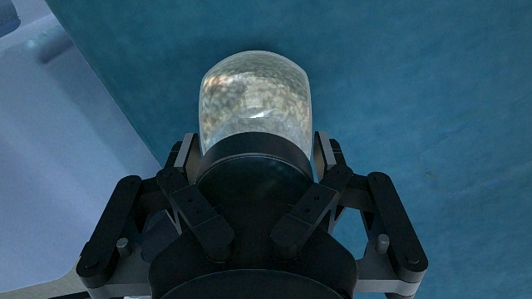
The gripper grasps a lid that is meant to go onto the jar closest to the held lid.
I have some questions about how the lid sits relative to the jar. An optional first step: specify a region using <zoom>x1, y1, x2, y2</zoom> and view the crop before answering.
<zoom>160, 90, 350, 280</zoom>
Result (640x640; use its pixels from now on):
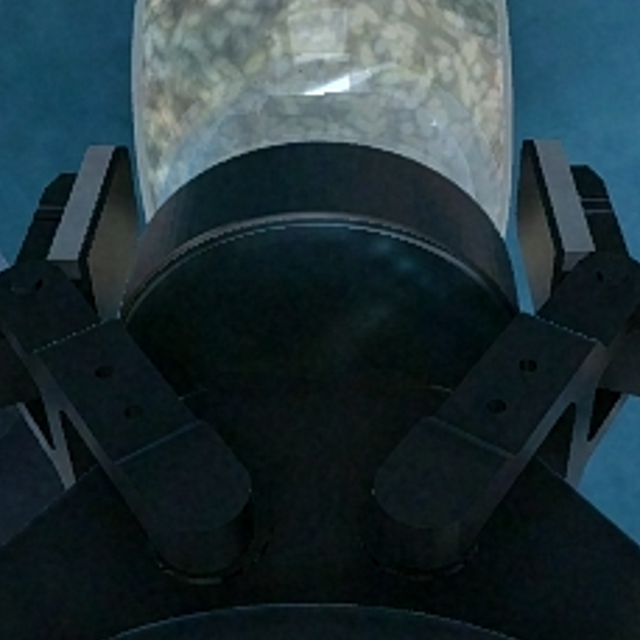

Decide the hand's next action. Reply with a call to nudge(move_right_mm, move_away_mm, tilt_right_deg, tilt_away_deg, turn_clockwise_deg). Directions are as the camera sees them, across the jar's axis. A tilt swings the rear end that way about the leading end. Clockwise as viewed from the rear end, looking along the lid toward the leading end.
nudge(0.9, -2.5, 1, 0, 0)

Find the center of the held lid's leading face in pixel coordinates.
(322,299)

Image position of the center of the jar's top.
(327,279)

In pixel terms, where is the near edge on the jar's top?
(329,129)

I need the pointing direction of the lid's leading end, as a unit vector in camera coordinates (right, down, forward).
[-0.01, -0.59, 0.81]

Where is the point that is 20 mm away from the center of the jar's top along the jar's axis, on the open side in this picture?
(327,362)

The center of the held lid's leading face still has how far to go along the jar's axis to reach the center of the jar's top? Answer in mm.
2.4 mm

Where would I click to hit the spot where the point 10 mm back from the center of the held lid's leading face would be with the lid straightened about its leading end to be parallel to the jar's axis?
(322,340)

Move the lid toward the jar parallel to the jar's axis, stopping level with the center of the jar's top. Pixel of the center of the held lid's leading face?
(322,290)
